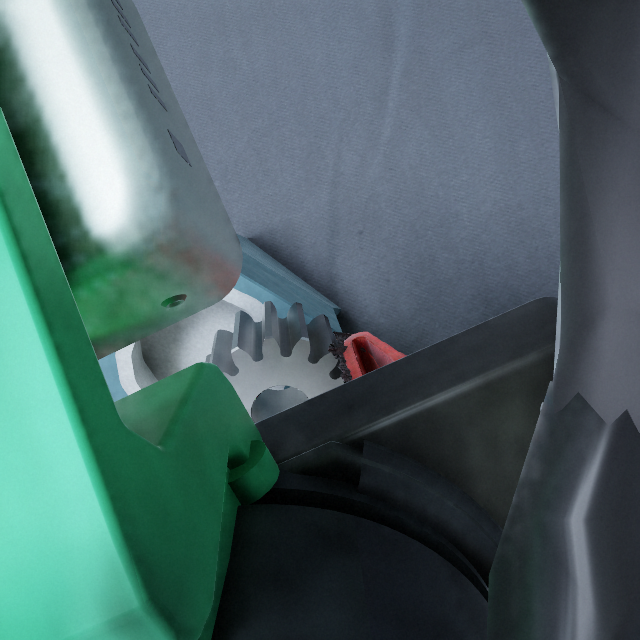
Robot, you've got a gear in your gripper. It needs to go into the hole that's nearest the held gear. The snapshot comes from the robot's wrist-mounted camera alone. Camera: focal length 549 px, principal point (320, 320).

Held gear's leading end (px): (278, 367)
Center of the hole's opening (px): (204, 363)
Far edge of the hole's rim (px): (205, 423)
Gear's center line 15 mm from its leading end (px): (280, 392)
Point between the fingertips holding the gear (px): (285, 394)
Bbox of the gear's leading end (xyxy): [206, 300, 348, 428]
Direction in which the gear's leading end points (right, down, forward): [-0.10, -0.38, 0.92]
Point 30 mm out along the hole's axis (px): (197, 413)
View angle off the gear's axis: 27°
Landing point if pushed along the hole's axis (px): (275, 339)
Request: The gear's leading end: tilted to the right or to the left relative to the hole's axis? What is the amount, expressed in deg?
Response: 1° right
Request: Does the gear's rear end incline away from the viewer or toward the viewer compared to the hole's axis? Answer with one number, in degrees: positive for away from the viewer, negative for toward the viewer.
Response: -1
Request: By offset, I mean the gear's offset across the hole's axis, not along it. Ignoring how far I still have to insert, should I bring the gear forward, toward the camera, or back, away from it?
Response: I should bring it back.
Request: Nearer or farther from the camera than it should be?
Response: nearer
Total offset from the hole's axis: 25 mm
